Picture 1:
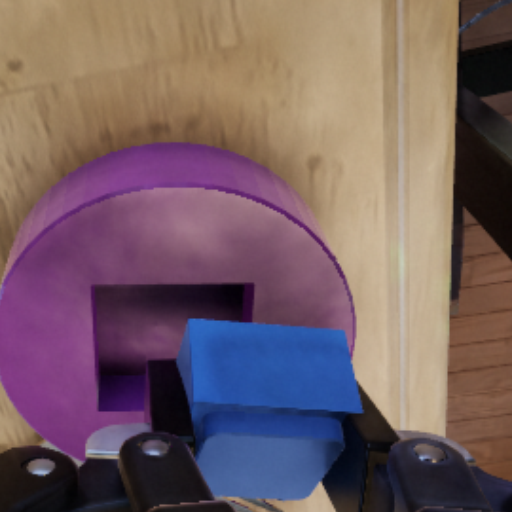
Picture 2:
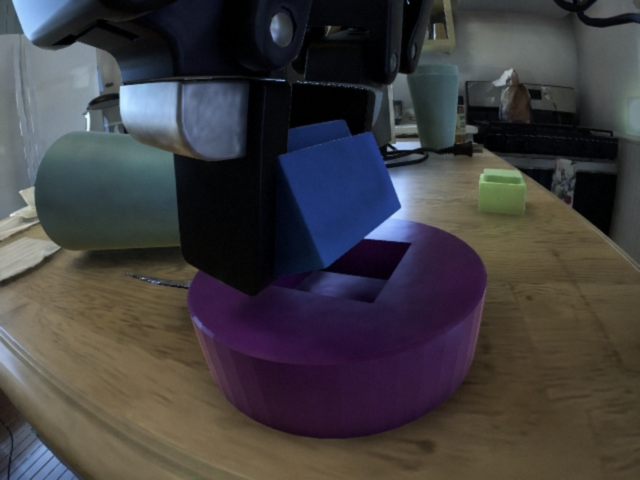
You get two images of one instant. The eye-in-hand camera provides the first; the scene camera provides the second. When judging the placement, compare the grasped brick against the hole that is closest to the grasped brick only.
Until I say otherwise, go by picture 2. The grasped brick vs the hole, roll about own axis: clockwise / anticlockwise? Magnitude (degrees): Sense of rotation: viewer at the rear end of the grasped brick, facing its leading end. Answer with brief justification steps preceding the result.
Across its leading end, its midline runs from [269, 256] to [372, 232]
Matched to the hole, that would run from [263, 260] to [376, 228]
So it's rolled about 8° clockwise
Final answer: 8° clockwise
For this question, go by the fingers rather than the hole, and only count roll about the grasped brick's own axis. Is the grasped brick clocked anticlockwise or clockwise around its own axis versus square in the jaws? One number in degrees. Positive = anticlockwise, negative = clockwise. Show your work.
Across its leading end, its midline runs from [269, 256] to [372, 232]
Square in the fingers, that would run from [265, 259] to [375, 229]
So it's rolled about 5° clockwise
Final answer: -5
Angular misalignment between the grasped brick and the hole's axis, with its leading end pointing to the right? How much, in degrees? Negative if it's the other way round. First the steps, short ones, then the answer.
Leading end at [313, 246]
20 mm back along its center line: [278, 164]
If it were straight, that would be at [303, 157]
The difference has a component of 26.9 px to the left
At about 4.65 px/mm, that's 26.9 / 4.65 = 5.8 mm
Its rear end leans asin(5.8 / 20) = 17° that way, so its leading end points to the right
Final answer: +17
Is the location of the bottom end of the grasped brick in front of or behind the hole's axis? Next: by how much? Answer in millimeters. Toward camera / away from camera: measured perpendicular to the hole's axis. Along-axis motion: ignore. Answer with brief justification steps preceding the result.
Picture 2: leading end at [313, 246], hole at [334, 260]
Picture 1: leading end at [248, 367], hole at [171, 350]
Let g be the gap along the axis, d the offset away from picture 2's camera, and s the offset to the right in picture 2
s ≈ -4.9 mm
In picture 2 it looks 3.6 mm out along the axis: 0.91 g + 0.42 d + 0.01 s = 3.6
In picture 1 it looks 16.2 mm across the axis (right is positive): -0.91 d - 0.42 s = 16.2
Solving: g = 11.2 mm, d = -15.5 mm
Final answer: 15.5 mm in front
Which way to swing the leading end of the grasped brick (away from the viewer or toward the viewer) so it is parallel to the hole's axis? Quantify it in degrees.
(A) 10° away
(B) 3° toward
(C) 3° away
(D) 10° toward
A
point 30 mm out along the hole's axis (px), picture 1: [179, 440]
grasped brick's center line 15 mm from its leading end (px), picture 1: [256, 429]
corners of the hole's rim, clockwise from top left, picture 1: [90, 285], [255, 282], [245, 410], [97, 412]
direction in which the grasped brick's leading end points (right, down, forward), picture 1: [0.02, -0.77, 0.64]
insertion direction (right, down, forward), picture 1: [0.03, -0.51, 0.86]
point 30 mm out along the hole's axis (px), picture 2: [324, 153]
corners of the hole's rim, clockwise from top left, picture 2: [244, 279], [310, 233], [411, 242], [374, 303]
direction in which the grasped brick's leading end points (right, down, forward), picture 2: [0.39, 0.91, 0.17]
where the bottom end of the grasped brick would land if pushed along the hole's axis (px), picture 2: [318, 289]
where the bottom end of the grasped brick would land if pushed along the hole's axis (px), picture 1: [241, 338]
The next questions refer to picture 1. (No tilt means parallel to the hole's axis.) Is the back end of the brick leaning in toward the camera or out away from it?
away
